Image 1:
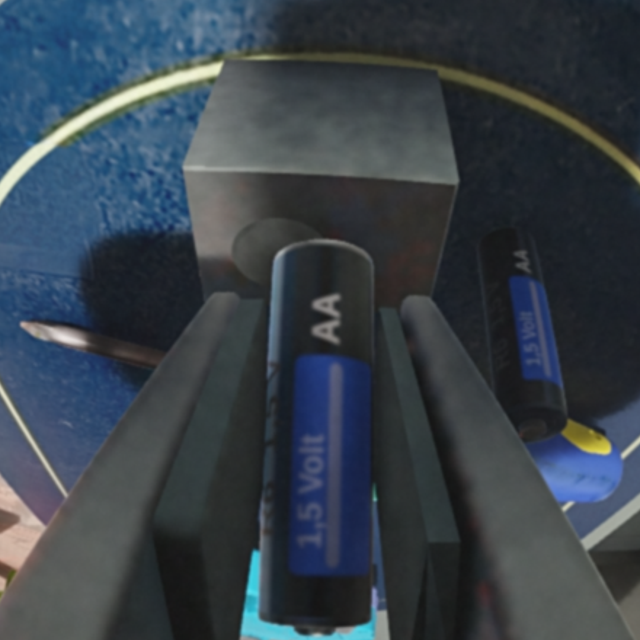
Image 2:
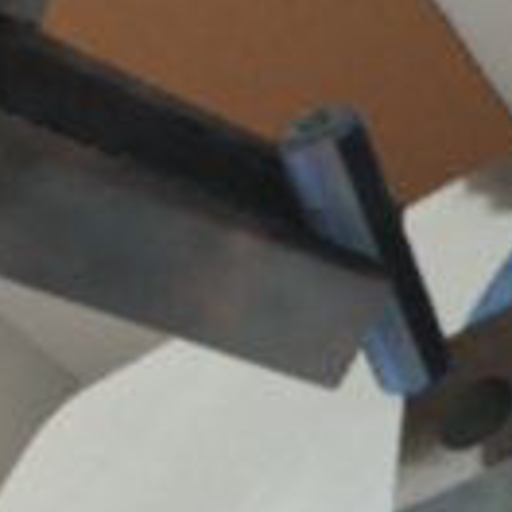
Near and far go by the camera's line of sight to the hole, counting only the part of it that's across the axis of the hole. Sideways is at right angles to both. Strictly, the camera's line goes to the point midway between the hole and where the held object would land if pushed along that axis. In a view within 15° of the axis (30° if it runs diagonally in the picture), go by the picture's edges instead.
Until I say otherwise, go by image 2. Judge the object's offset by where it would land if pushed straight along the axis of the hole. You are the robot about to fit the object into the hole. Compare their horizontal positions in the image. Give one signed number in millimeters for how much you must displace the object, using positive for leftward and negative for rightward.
-3 mm

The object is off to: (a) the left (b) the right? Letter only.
a

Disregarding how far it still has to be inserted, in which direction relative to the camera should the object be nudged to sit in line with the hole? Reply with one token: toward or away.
toward

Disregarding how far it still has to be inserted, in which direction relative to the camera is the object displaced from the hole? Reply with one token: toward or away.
away

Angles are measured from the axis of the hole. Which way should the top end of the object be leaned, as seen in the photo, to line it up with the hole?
Left

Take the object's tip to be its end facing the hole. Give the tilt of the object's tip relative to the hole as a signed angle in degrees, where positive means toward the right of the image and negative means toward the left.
-16°
